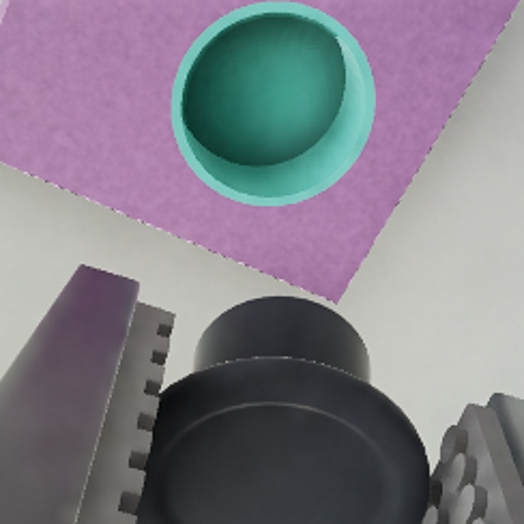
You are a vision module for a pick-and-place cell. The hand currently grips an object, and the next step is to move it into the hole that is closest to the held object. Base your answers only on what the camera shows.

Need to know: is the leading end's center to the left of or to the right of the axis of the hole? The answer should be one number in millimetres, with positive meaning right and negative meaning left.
-9.1

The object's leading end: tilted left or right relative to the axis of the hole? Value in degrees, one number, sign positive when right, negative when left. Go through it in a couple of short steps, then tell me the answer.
Leading end at (281, 367)
10 mm back along its center line: (277, 439)
If it were straight, that would be at (301, 429)
The difference has a component of 26.2 px left
At about 11.87 px/mm, that's 26.2 / 11.87 = 2.2 mm
Its tail end leans asin(2.2 / 10) = 13° that way, so its leading end points right
So: 13

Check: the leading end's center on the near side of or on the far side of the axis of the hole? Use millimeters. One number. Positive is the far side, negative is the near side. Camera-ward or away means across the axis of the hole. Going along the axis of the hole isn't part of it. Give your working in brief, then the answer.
Leading end at (281, 367), hole at (274, 109)
Gap along the axis ≈ 31.3 mm
Pushed straight in, it lands at (237, 230)
Its miss has a component of 97.6 px to the far side
Scale that way ≈ 8.29 px/mm
Offset = 97.6 / 8.29 = 11.8 mm
So: 11.8
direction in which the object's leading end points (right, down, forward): [0.02, -0.62, 0.79]
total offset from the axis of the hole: 14.9 mm
